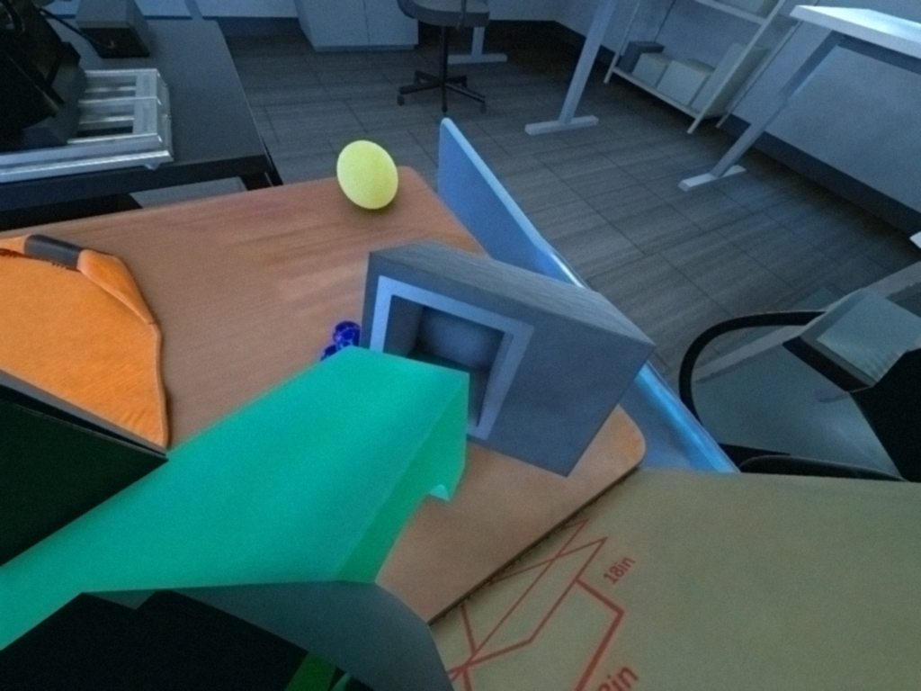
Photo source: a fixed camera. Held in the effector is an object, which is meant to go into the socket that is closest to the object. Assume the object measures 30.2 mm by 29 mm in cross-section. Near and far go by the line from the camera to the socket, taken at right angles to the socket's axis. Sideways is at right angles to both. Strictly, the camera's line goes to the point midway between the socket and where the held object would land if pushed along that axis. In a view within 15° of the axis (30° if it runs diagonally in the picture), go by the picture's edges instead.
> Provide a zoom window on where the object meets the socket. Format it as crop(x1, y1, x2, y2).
crop(160, 180, 600, 620)
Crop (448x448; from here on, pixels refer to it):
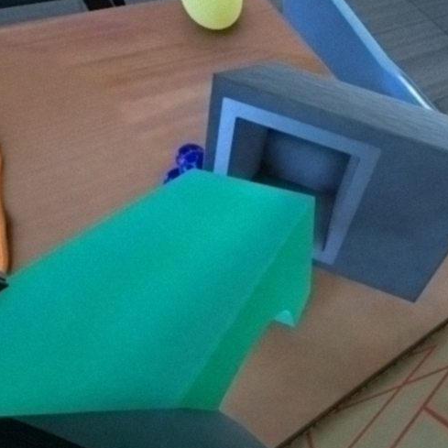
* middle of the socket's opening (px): x=283, y=189
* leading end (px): x=253, y=231
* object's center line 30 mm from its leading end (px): x=150, y=353
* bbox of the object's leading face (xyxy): [193, 166, 315, 292]
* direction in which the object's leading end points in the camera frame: [0.36, -0.42, 0.83]
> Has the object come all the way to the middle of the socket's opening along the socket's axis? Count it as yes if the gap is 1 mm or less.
no
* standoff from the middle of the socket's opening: 19 mm
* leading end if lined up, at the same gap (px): x=260, y=227
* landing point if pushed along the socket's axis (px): x=277, y=193
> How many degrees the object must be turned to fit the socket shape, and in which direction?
13° clockwise
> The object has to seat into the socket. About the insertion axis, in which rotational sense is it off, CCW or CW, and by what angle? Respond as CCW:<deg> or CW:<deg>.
CCW:13
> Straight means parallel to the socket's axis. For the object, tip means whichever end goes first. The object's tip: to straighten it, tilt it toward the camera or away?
Away, by 6°.
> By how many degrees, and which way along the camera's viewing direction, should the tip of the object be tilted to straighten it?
6° away from the camera
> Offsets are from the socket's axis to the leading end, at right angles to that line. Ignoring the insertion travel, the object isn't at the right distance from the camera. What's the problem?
It's too far from the camera.
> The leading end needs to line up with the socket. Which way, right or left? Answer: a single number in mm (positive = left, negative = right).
-1
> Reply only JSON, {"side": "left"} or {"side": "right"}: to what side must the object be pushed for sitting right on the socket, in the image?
{"side": "right"}
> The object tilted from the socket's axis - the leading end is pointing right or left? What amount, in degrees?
right, 7 degrees
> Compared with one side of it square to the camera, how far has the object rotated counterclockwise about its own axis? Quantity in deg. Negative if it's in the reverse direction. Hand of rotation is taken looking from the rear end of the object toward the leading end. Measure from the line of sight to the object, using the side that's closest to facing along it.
33
